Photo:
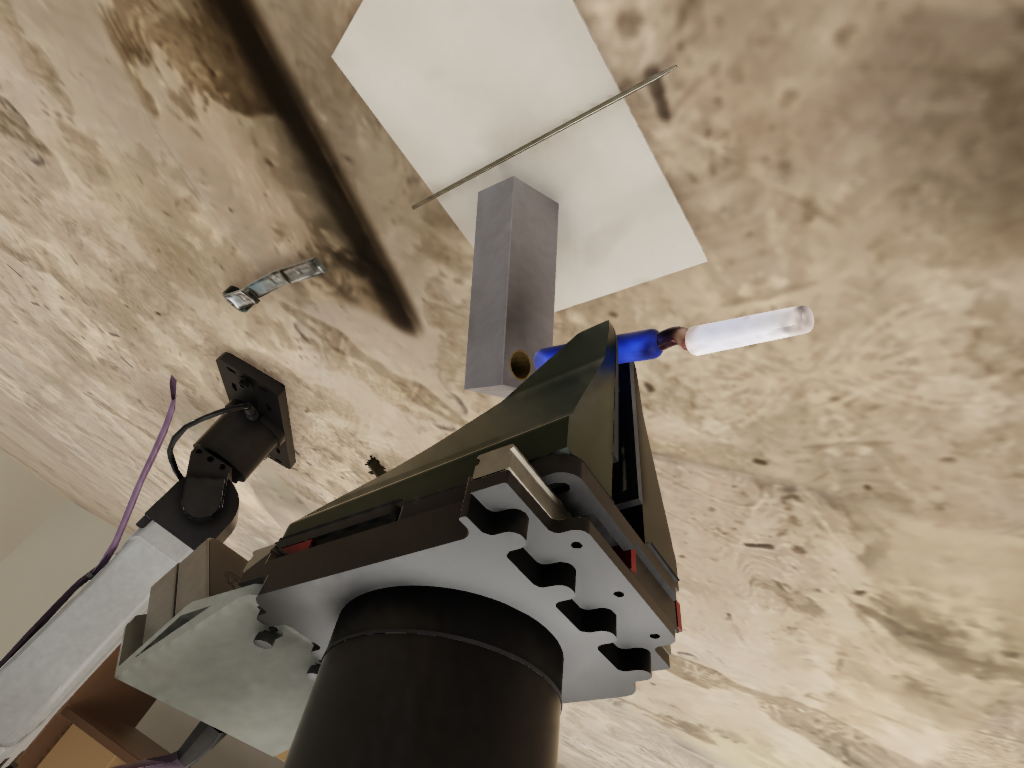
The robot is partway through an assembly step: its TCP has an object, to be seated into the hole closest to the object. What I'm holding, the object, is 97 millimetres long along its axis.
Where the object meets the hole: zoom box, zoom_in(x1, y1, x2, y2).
zoom_in(460, 310, 560, 410)
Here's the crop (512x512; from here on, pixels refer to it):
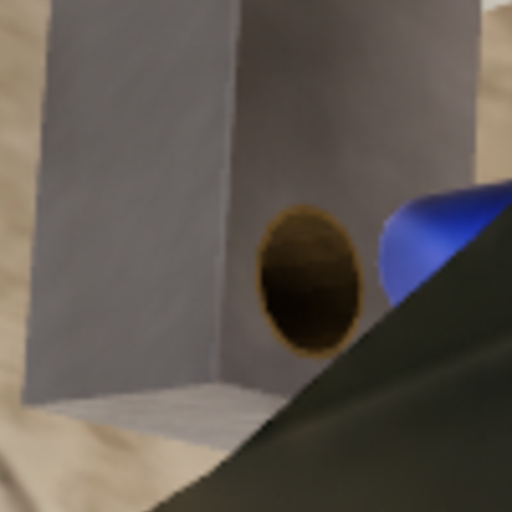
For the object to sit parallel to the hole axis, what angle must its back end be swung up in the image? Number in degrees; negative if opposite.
-1.4
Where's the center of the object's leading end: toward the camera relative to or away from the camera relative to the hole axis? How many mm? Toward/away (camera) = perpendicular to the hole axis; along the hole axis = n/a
Toward, 2.8 mm
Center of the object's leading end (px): [404, 267]
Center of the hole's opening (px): [311, 282]
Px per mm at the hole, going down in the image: 12.9
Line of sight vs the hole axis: 47.8°
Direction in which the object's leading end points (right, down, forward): [-0.72, 0.11, 0.69]
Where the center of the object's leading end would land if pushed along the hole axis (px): [287, 284]
